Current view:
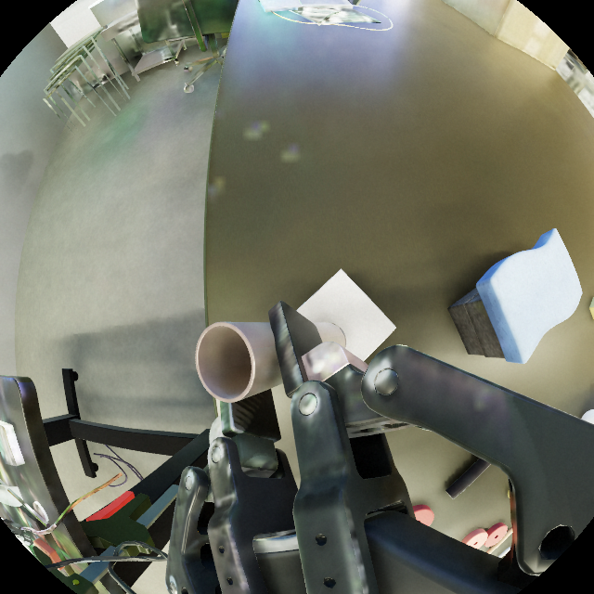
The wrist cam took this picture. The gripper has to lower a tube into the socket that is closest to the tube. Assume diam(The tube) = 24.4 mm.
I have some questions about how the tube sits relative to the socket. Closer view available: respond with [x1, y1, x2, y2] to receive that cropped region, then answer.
[180, 180, 450, 450]
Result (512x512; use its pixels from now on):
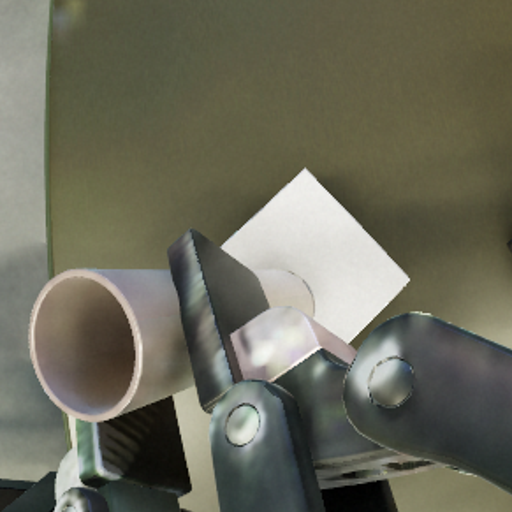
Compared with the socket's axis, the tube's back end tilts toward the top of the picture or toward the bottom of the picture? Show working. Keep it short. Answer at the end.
Leading end at (276, 308)
50 mm back along its center line: (199, 324)
If it were straight, that would be at (292, 312)
The difference has a component of 12.1 px toward the bottom of the picture
At about 4.56 px/mm, that's 12.1 / 4.56 = 2.7 mm
Its back end leans asin(2.7 / 50) = 3° that way, so its leading end points toward the top of the picture
Final answer: down
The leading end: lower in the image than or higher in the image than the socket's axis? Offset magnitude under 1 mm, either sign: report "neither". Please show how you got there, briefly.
Leading end at (276, 308), socket at (276, 307)
Gap along the axis ≈ 4.9 mm
Pushed straight in, it lands at (275, 308)
Its miss has a component of 0.7 px toward the bottom of the picture
Scale that way ≈ 3.05 px/mm
Offset = 0.7 / 3.05 = 0.2 mm
Final answer: neither
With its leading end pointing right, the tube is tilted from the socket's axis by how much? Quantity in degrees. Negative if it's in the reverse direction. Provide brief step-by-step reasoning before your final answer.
Leading end at (276, 308)
50 mm back along its center line: (199, 324)
If it were straight, that would be at (292, 312)
The difference has a component of 93.1 px left
At about 4.59 px/mm, that's 93.1 / 4.59 = 20.3 mm
Its back end leans asin(20.3 / 50) = 24° that way, so its leading end points right
Final answer: +24
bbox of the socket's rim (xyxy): [236, 268, 315, 346]
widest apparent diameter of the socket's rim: 79 px
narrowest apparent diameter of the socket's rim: 78 px
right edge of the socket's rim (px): (315, 306)
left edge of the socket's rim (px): (236, 307)
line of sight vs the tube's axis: 20 deg
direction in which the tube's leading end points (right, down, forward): [0.44, 0.09, 0.89]
